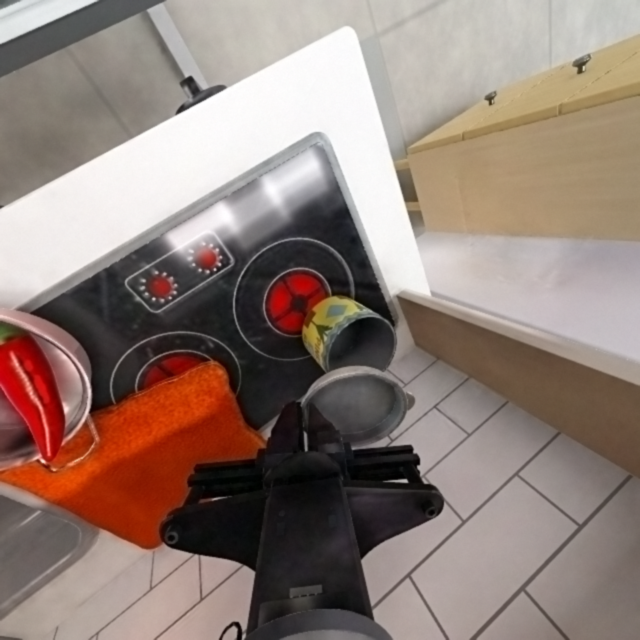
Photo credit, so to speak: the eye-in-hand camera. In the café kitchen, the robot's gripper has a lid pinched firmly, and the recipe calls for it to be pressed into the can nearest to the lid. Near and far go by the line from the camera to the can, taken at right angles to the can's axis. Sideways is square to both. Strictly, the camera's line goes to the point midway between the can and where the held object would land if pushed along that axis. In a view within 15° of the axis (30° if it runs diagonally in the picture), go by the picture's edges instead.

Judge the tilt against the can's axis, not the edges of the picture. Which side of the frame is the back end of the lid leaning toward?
Left
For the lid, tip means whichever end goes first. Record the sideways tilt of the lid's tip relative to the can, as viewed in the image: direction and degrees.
Right, 20.0°
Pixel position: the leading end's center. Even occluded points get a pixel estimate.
[351, 401]
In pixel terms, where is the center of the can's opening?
[363, 353]
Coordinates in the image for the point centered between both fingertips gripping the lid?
[304, 418]
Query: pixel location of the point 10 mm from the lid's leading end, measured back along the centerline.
[354, 414]
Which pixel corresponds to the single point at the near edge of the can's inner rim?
[342, 330]
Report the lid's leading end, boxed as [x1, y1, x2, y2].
[304, 365, 397, 432]
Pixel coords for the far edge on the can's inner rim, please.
[381, 372]
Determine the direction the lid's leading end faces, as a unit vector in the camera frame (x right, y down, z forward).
[-0.08, -0.51, 0.86]
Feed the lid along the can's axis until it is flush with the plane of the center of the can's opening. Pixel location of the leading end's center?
[326, 371]
